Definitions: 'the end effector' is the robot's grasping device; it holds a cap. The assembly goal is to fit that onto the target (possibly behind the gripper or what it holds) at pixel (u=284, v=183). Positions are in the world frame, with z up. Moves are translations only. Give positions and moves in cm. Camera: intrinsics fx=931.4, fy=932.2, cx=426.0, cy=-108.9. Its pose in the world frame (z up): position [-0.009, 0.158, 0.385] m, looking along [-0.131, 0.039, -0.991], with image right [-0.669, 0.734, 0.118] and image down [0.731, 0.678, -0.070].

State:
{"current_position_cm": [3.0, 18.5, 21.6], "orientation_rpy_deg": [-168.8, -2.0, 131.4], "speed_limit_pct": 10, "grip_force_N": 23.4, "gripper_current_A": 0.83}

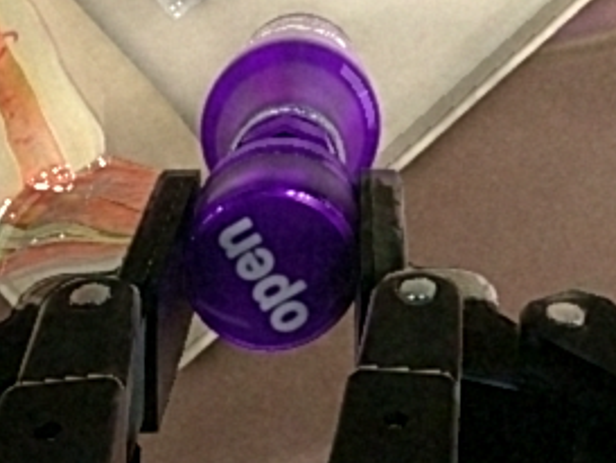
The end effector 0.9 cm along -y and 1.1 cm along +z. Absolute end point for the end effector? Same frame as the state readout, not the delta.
[3.0, 17.6, 22.7]
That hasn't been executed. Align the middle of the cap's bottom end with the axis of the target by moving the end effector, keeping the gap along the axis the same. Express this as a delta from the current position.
[0.2, 0.1, 0.0]
